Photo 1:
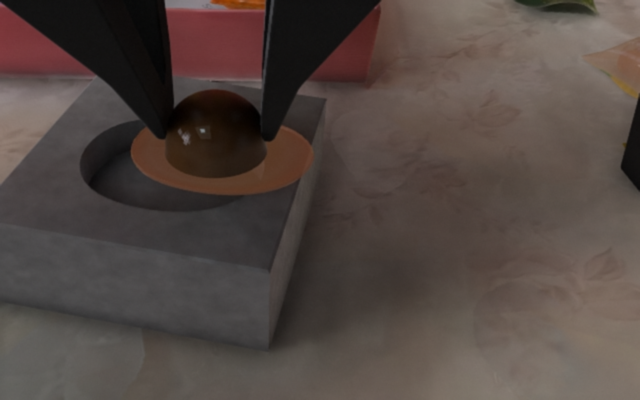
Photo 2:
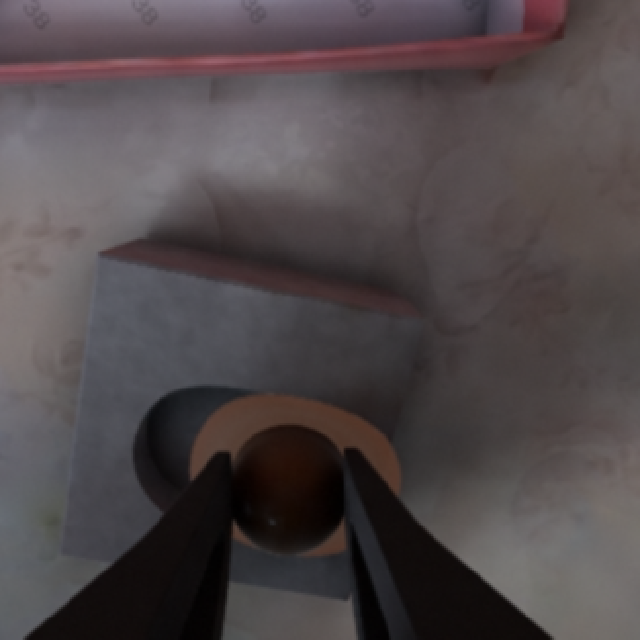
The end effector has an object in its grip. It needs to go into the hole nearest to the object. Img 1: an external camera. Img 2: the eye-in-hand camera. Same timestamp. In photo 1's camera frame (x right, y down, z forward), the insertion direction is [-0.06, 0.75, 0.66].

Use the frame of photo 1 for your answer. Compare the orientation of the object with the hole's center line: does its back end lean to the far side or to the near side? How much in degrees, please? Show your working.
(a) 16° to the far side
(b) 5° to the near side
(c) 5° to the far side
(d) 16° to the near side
Leading end at (223, 150)
10 mm back along its center line: (222, 118)
If it were straight, that would be at (222, 120)
The difference has a component of 1.7 px to the far side
At about 2.14 px/mm, that's 1.7 / 2.14 = 0.8 mm
Its back end leans asin(0.8 / 10) = 5° that way, so its leading end points to the near side
Final answer: c
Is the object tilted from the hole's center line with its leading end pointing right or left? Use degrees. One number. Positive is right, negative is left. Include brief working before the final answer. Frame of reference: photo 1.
Leading end at (223, 150)
10 mm back along its center line: (222, 118)
If it were straight, that would be at (222, 120)
The difference has a component of 0.3 px right
At about 3.8 px/mm, that's 0.3 / 3.8 = 0.1 mm
Its back end leans asin(0.1 / 10) = 1° that way, so its leading end points left
Final answer: -1
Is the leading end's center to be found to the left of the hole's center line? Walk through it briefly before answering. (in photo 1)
Leading end at (223, 150), hole at (173, 160)
Gap along the axis ≈ 4.2 mm
Pushed straight in, it lands at (224, 162)
Its miss has a component of 50.0 px right
Scale that way ≈ 3.65 px/mm
Offset = 50.0 / 3.65 = 13.7 mm
Final answer: no
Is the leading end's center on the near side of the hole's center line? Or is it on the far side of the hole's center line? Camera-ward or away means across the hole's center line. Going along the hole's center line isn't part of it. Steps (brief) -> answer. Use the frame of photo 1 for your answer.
Photo 1: leading end at (223, 150), hole at (173, 160)
Photo 2: leading end at (296, 472), hole at (238, 461)
Let g be the gap along the axis, d the offset away from photo 1's camera, and s the offset to the right in photo 1
s ≈ 13.7 mm
In photo 1 it looks 1.3 mm out along the axis: 0.79 g + 0.61 d - 0.03 s = 1.3
In photo 2 it looks 0.3 mm out along the axis: 0.53 g - 0.79 d - 0.29 s = 0.3
Solving: g = 4.2 mm, d = -2.6 mm
Final answer: near side
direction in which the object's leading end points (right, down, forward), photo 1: [-0.06, 0.80, 0.59]
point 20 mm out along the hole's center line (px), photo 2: (228, 517)
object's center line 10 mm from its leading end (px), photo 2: (296, 496)
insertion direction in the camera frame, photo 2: [-0.03, -0.21, 0.98]
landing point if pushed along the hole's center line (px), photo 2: (296, 462)
